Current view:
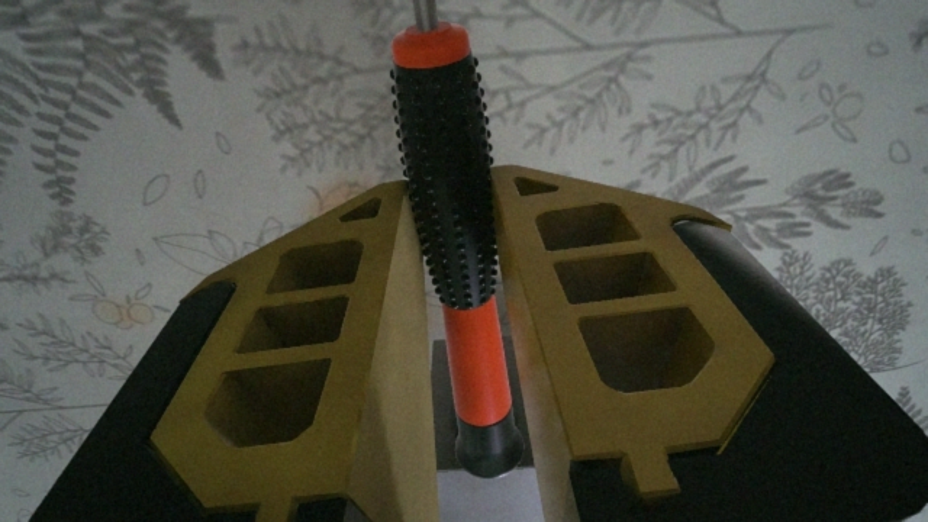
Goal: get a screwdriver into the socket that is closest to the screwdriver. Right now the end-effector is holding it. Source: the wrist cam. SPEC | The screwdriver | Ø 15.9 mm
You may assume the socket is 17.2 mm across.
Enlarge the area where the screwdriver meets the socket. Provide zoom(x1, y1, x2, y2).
zoom(320, 242, 600, 522)
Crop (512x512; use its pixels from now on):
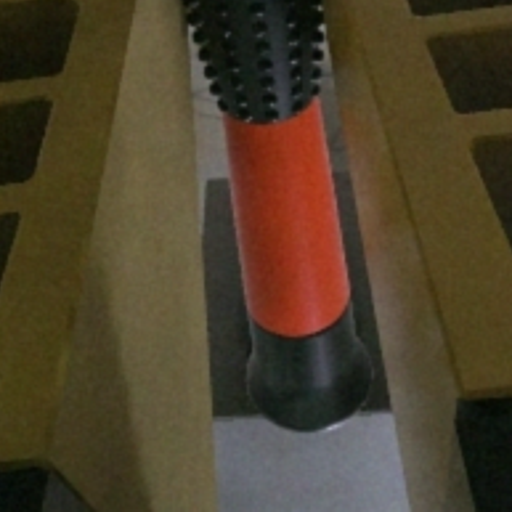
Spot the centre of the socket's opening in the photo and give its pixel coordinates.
[298, 319]
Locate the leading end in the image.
[310, 382]
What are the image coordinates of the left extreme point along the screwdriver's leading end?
[248, 392]
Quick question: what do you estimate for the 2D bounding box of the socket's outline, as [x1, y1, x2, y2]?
[234, 265, 363, 379]
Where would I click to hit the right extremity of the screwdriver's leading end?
[372, 372]
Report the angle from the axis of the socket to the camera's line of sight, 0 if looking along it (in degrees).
33
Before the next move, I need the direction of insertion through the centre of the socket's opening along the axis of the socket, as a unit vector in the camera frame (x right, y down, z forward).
[0.11, 0.73, 0.68]
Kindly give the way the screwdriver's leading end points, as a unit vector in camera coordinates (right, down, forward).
[0.11, 0.79, 0.60]
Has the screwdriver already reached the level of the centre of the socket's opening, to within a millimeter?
Yes
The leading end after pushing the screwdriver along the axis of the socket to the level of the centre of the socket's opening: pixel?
[310, 384]
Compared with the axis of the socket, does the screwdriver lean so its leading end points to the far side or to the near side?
Near side
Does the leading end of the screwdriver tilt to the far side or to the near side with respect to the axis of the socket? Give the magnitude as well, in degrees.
6 degrees to the near side
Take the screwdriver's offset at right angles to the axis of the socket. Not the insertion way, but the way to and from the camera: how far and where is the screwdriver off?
9.6 mm too close to the camera
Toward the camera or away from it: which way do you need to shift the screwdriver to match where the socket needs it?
Away
